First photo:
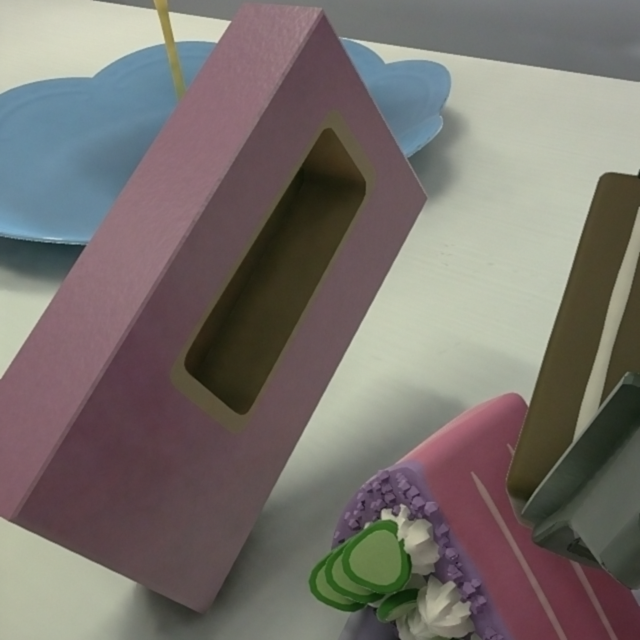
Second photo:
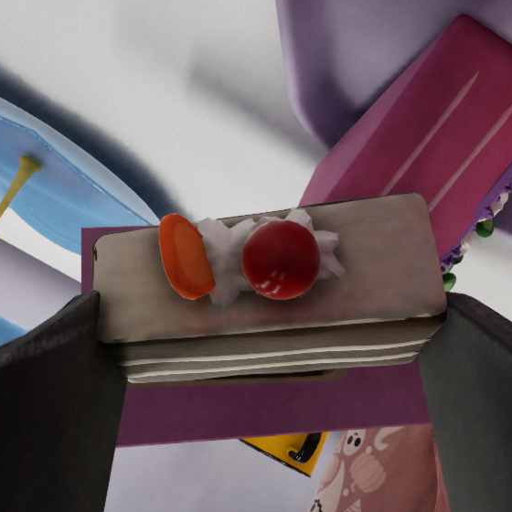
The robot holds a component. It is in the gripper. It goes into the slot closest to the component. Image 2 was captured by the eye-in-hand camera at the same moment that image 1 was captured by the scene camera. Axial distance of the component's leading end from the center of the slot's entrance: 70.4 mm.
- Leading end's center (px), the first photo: (556,344)
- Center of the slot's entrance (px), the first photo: (283,269)
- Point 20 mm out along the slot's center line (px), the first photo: (352,288)
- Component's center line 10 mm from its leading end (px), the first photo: (610,356)
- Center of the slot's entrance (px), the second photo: (233,336)
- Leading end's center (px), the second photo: (265,320)
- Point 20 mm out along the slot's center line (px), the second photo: (239,329)
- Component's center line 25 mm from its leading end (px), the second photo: (266,285)
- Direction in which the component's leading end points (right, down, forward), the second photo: [-0.01, 0.40, 0.92]
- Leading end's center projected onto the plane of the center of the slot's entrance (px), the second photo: (239,350)
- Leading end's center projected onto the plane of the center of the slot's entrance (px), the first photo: (271,264)

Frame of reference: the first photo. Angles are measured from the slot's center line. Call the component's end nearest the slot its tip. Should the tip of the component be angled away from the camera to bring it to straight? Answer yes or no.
yes

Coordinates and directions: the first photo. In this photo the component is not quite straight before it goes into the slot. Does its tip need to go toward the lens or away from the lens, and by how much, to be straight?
Away from the lens, 10°

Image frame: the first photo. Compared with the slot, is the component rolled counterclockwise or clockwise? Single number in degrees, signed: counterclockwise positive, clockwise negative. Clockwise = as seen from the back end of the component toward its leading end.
+1

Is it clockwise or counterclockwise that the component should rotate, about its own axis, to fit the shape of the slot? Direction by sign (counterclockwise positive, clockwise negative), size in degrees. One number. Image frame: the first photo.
-1

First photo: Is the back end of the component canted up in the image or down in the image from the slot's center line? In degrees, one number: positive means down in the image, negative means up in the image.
-3

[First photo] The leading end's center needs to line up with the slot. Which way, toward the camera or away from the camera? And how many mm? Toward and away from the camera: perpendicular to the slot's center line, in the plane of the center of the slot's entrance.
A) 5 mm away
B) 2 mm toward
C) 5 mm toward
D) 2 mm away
A

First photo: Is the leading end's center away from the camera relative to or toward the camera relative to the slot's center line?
Toward
